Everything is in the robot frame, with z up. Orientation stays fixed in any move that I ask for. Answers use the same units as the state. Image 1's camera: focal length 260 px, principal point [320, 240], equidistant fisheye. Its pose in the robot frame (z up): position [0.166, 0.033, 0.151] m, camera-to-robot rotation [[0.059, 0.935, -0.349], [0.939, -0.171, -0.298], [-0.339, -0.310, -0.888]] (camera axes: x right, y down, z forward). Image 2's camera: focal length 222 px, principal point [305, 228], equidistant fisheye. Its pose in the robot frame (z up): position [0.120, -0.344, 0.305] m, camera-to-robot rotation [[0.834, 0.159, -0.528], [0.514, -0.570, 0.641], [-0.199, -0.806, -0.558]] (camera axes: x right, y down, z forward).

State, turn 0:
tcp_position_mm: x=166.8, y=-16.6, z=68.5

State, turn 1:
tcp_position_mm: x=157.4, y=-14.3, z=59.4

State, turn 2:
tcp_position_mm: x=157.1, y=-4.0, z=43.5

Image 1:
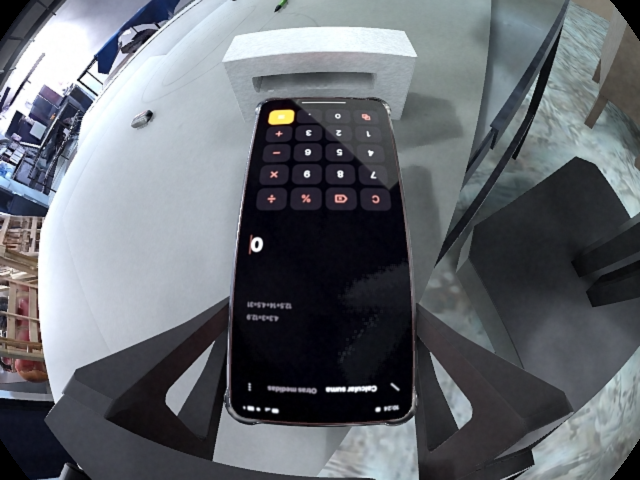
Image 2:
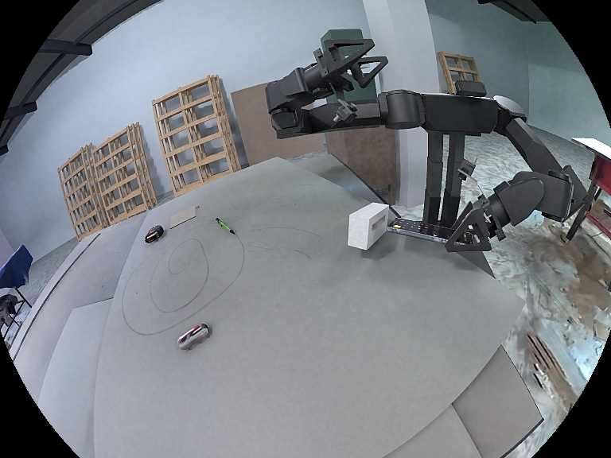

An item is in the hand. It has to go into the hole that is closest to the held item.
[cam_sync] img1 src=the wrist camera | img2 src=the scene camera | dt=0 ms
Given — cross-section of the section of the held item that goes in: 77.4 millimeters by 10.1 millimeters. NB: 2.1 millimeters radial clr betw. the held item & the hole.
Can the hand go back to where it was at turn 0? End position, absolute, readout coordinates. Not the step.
x=166.8, y=-16.6, z=68.5
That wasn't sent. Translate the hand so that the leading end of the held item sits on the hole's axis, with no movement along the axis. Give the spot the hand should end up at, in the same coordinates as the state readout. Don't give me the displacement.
x=156.7, y=-9.8, z=43.7
